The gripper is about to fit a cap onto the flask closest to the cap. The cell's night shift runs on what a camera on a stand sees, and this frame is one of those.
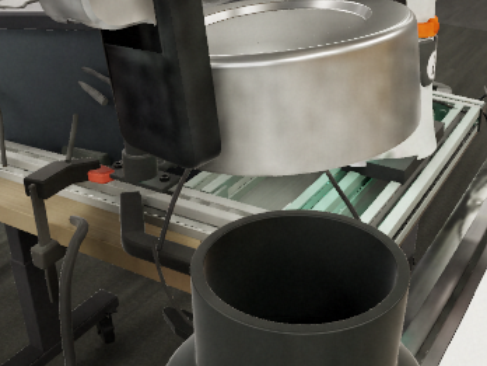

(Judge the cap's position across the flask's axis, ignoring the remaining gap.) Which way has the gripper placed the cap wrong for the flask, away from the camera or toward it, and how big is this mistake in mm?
Away from the camera, 10.6 mm.

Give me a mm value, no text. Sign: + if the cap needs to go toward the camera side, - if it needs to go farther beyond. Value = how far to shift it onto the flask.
10.6

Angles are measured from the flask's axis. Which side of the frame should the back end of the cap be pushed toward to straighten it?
Right

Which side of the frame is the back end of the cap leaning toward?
Left

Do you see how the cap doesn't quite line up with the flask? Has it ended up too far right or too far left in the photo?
It's ended up too far left.

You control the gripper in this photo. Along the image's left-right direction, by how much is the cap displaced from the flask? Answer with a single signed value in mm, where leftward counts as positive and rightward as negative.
+3.1 mm
